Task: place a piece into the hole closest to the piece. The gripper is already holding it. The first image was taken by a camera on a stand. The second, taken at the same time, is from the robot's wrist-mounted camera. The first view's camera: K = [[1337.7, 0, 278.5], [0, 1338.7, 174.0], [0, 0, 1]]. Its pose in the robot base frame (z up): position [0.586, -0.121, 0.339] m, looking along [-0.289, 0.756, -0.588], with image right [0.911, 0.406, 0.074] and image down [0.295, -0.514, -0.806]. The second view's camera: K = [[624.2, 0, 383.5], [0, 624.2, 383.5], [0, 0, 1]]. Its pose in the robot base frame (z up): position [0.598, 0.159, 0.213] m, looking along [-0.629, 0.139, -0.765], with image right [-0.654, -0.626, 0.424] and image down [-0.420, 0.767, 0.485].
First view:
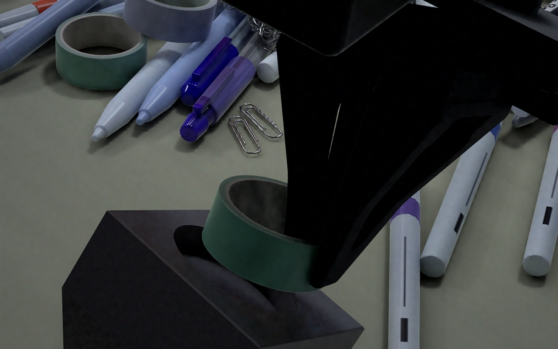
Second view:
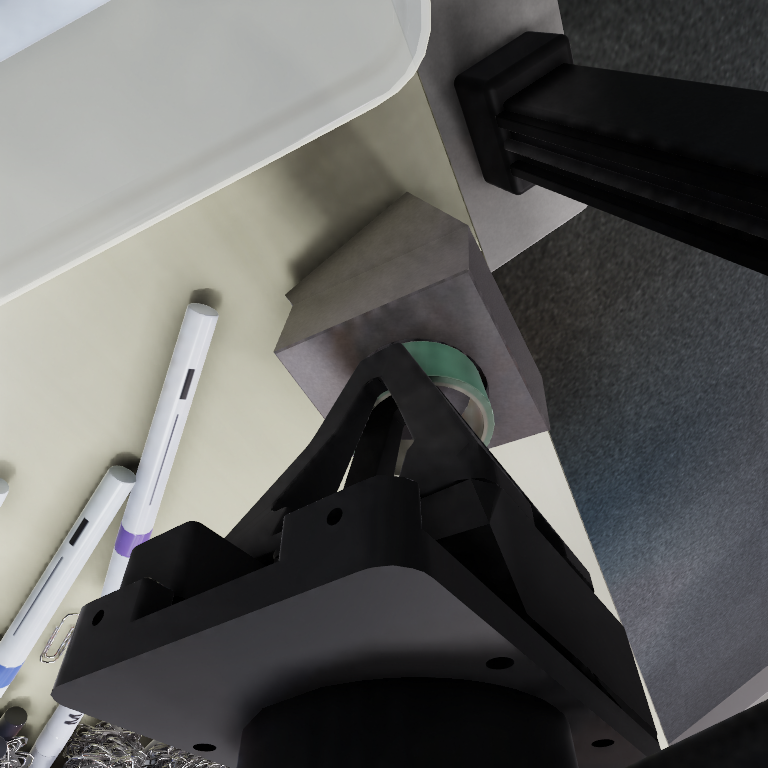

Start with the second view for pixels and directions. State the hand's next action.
Tilt the piece's back end 12° left, pivoting on its leading end. Move the piece 2 mm right and 8 mm away from the camera. Then push it straight in.
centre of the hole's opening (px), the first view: (235, 267)
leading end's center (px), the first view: (265, 255)
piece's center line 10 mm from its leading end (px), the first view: (276, 228)
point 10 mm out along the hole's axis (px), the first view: (251, 242)
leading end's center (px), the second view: (414, 397)
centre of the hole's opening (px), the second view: (419, 395)
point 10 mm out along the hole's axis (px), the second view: (418, 415)
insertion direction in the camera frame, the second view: [0.10, -0.61, 0.79]
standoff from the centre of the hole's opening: 11 mm
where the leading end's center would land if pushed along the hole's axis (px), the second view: (416, 376)
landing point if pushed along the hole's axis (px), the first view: (248, 282)
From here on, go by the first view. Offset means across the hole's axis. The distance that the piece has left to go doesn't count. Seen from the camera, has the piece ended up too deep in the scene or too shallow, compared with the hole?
Too shallow
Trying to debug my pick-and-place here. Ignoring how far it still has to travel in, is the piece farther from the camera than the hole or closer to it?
Closer
